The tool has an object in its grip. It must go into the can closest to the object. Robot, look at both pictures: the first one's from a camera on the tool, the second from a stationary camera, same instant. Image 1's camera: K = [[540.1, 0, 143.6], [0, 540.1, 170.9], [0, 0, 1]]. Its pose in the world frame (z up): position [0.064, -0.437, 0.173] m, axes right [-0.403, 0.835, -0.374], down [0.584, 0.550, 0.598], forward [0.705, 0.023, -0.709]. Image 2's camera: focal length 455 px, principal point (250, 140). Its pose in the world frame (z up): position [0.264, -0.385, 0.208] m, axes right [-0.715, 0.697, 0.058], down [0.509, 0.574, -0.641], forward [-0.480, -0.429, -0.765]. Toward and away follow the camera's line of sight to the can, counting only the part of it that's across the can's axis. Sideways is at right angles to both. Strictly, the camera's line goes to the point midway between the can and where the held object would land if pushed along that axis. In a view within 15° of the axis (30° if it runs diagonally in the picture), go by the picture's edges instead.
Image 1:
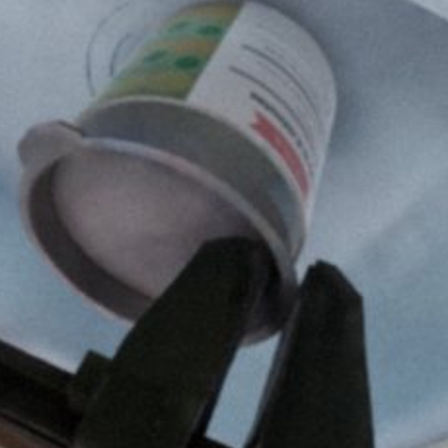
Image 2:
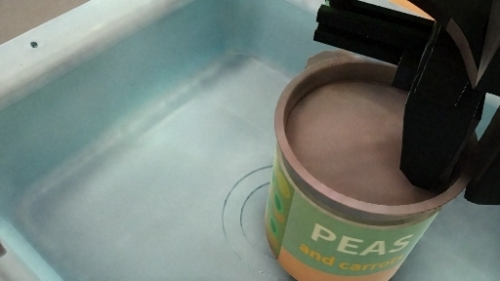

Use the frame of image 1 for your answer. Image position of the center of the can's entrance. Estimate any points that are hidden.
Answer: (171, 210)
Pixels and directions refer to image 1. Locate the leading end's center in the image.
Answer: (163, 225)
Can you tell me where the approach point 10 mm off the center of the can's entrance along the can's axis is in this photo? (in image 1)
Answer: (156, 238)
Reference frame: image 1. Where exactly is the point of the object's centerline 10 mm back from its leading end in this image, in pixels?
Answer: (147, 257)
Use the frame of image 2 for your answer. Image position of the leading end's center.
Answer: (367, 143)
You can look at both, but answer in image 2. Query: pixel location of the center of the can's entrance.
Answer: (365, 150)
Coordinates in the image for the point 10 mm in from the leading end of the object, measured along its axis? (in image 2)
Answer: (374, 125)
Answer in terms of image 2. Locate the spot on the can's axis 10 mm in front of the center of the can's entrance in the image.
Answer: (372, 132)
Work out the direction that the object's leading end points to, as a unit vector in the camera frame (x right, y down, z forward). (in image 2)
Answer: [-0.02, 0.61, 0.80]
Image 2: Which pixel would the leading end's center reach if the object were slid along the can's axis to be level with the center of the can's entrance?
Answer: (364, 152)
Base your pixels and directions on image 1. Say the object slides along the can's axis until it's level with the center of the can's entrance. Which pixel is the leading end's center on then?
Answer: (170, 212)
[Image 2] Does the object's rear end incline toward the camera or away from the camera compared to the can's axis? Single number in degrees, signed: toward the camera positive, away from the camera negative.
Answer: 3
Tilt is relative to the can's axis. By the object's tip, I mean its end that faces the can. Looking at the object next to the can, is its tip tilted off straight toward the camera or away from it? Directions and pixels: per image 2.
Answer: Its tip is tilted off away from the camera.
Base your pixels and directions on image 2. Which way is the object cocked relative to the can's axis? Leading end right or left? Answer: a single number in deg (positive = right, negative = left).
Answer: 1
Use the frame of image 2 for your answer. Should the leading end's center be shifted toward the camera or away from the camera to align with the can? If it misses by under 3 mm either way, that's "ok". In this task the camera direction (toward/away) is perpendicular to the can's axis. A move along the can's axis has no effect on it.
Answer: ok
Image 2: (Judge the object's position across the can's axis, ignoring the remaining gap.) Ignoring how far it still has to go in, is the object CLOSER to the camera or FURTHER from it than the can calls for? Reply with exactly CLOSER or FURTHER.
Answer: CLOSER
